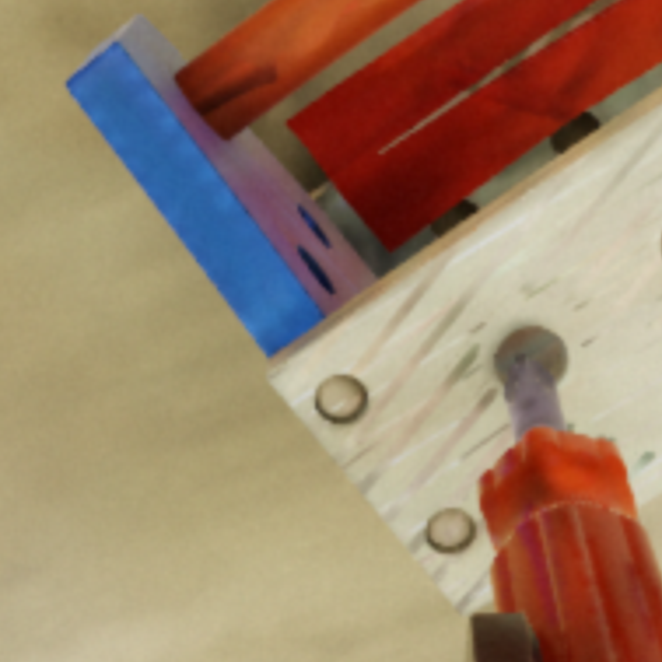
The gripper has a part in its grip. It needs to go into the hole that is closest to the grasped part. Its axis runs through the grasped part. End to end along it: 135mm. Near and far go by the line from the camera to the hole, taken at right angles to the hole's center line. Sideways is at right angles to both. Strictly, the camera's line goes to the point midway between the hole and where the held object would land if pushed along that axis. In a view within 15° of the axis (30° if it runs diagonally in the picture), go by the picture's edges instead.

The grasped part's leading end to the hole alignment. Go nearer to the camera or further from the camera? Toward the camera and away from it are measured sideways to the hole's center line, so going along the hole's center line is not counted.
Further
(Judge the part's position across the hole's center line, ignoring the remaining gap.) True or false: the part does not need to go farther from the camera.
False
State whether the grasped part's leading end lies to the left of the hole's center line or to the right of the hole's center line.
Left
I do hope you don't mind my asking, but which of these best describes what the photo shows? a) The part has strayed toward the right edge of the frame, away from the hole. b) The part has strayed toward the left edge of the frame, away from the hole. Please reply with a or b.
b
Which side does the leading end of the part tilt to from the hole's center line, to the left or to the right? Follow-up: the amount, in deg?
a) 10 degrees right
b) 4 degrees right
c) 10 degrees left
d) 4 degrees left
b
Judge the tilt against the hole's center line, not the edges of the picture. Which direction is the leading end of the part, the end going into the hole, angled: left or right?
right
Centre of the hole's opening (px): (532, 361)
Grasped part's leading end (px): (523, 365)
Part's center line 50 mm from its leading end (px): (552, 481)
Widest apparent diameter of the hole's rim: 74 px
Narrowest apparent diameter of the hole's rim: 68 px
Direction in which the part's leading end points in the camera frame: [0.07, -0.55, 0.83]
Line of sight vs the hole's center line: 23 degrees
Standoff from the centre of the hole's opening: 5.2 mm
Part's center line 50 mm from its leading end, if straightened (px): (573, 475)
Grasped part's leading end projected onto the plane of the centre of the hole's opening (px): (519, 355)
